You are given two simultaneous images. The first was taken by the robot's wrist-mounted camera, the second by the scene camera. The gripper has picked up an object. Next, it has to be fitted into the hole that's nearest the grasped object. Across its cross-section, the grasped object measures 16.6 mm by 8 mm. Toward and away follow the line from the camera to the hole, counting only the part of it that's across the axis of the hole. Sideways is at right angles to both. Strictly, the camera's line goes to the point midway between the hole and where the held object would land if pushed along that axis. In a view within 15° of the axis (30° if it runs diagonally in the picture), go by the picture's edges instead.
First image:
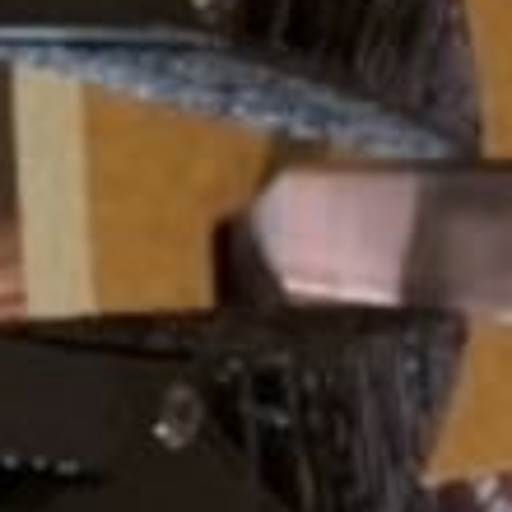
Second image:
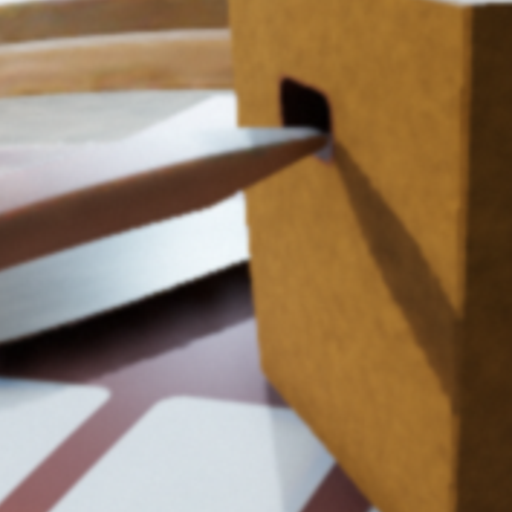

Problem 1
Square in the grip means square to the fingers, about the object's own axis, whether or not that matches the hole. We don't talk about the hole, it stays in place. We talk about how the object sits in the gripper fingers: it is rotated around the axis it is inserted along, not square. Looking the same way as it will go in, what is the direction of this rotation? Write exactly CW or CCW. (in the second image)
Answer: CCW

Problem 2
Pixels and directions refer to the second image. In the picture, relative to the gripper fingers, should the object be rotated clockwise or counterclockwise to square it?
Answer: It should be rotated clockwise.

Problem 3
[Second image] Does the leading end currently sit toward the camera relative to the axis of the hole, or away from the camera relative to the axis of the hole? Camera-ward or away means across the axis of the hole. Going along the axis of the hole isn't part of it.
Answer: Toward

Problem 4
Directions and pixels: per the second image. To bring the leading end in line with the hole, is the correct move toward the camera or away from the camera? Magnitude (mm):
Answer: Away, 8.2 mm

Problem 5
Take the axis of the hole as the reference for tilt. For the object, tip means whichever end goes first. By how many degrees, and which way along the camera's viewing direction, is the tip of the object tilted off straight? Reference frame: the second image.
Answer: 5° away from the camera

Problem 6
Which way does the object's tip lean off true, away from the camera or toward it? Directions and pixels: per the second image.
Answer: Away

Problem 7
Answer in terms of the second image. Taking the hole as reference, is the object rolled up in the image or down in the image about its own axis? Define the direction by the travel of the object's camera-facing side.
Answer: Down

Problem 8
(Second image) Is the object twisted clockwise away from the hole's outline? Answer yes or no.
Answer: Yes
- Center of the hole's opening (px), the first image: (250, 283)
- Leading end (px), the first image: (254, 221)
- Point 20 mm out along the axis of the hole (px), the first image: (299, 304)
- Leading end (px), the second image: (325, 136)
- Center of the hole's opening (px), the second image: (304, 117)
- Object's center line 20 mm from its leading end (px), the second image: (201, 164)
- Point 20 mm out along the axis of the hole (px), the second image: (183, 141)
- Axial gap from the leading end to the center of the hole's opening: 0.6 mm
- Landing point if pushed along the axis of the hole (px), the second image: (328, 136)
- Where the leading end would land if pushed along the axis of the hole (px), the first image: (252, 221)

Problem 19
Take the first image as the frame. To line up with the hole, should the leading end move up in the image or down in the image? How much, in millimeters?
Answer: Down, 8.4 mm

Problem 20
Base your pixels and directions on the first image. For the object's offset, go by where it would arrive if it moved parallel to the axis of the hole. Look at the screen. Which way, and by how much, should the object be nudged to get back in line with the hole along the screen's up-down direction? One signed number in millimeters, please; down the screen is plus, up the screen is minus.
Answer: +8.4 mm
